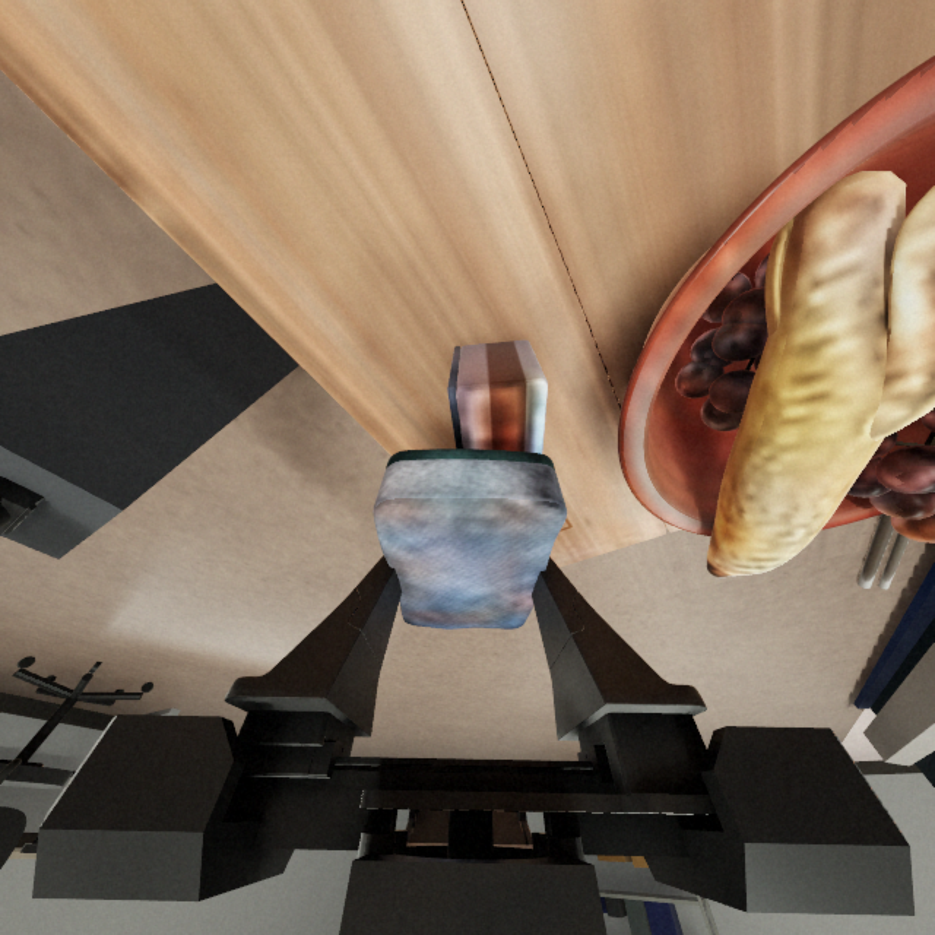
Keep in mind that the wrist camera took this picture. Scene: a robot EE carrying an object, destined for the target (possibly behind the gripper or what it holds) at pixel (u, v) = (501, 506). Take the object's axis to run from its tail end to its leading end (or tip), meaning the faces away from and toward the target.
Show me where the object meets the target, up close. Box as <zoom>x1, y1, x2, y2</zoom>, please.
<zoom>220, 220, 650, 650</zoom>
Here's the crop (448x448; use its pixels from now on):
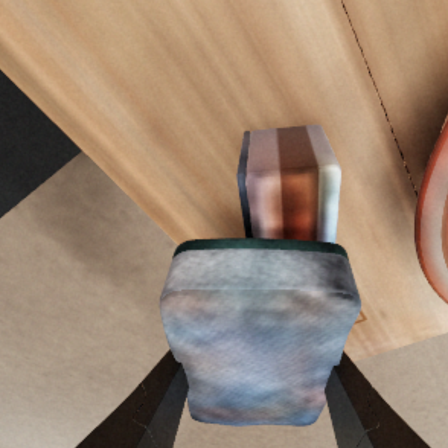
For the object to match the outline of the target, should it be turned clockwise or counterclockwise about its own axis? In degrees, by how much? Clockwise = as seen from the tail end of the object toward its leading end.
Counterclockwise, 7°
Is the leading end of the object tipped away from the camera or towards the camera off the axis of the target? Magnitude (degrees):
Towards, 3°
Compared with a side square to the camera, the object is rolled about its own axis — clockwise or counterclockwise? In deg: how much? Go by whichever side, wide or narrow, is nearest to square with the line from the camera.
0°
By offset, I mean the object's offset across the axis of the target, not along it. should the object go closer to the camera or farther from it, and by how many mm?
closer to the camera, 2.3 mm
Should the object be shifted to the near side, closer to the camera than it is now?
Yes
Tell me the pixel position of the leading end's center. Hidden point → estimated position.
[257, 324]
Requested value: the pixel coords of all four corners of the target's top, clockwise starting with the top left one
[234, 174], [343, 165], [327, 370], [265, 373]
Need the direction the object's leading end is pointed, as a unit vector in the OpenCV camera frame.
[0.01, -0.67, 0.74]
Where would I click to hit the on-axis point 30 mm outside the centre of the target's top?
[297, 348]
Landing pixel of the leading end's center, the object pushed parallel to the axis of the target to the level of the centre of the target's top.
[258, 301]
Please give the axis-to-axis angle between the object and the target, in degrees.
3°
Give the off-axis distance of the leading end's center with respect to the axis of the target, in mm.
18.1 mm
